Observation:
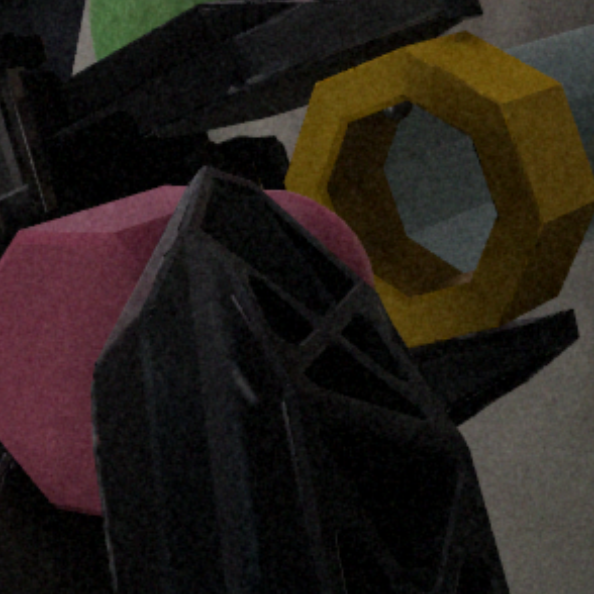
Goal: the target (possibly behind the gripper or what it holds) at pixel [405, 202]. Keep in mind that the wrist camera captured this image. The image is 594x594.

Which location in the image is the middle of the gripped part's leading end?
[302, 281]
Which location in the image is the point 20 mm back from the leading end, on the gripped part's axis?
[193, 328]
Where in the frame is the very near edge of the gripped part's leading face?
[373, 253]
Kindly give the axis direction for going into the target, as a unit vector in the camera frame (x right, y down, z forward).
[0.66, -0.25, 0.71]
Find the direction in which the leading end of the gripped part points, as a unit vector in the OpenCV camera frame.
[0.59, -0.22, 0.78]
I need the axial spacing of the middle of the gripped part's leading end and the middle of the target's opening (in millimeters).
25.3
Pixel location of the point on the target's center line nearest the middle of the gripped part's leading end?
[274, 252]
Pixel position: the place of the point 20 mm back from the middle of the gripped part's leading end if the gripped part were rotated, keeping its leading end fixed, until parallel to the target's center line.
[179, 332]
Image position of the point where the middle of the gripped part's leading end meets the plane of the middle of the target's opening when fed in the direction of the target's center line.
[431, 228]
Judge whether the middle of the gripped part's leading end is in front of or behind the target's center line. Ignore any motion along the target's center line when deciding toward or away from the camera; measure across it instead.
in front
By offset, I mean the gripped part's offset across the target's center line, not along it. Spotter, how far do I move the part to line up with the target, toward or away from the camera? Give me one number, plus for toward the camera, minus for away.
-2.2 mm
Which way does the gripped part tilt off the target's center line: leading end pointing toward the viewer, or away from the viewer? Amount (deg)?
5.6° away
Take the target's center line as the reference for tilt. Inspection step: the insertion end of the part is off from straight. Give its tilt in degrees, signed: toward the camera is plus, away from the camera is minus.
-5.6°
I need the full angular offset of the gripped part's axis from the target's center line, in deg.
5.6
